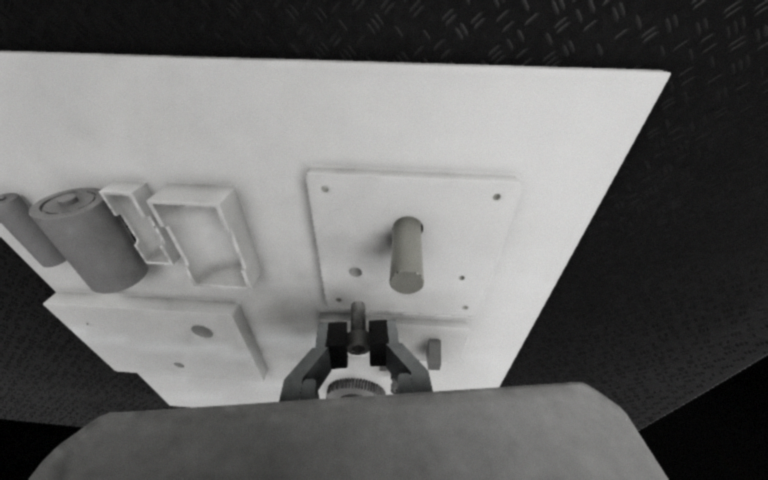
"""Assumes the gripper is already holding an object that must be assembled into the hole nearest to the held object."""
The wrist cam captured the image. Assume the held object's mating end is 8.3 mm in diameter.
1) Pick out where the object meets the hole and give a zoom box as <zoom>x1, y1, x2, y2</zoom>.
<zoom>290, 240, 420, 370</zoom>
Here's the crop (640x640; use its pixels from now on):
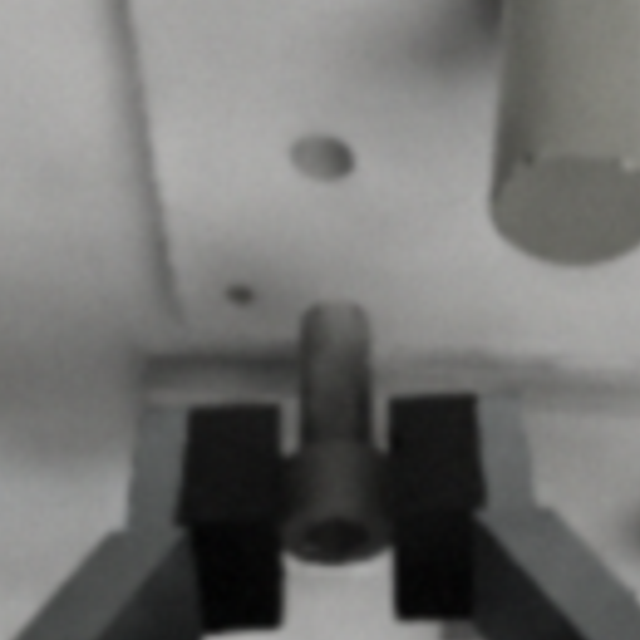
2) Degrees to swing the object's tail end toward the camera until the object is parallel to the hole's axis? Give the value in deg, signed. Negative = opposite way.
1
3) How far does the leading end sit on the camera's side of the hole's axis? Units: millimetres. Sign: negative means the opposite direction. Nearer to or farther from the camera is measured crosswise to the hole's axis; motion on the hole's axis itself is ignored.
-1.3
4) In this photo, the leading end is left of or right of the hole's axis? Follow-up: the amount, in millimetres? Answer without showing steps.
5.4 mm right
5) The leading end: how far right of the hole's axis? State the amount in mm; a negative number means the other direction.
5.4
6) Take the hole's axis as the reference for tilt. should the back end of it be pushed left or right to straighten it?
left
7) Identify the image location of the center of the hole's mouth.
[321, 159]
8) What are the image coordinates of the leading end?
[335, 320]
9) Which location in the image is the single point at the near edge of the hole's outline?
[325, 137]
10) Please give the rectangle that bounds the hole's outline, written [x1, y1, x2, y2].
[290, 137, 352, 181]
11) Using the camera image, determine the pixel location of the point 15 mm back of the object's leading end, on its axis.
[336, 429]
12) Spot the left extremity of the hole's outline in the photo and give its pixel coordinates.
[290, 154]
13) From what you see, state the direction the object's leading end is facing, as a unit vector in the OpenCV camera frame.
[-0.07, -0.66, 0.75]
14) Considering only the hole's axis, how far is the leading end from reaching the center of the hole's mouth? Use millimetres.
25.0 mm
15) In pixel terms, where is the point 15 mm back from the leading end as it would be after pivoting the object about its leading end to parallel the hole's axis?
[318, 426]
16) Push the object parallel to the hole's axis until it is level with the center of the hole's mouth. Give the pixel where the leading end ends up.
[359, 173]
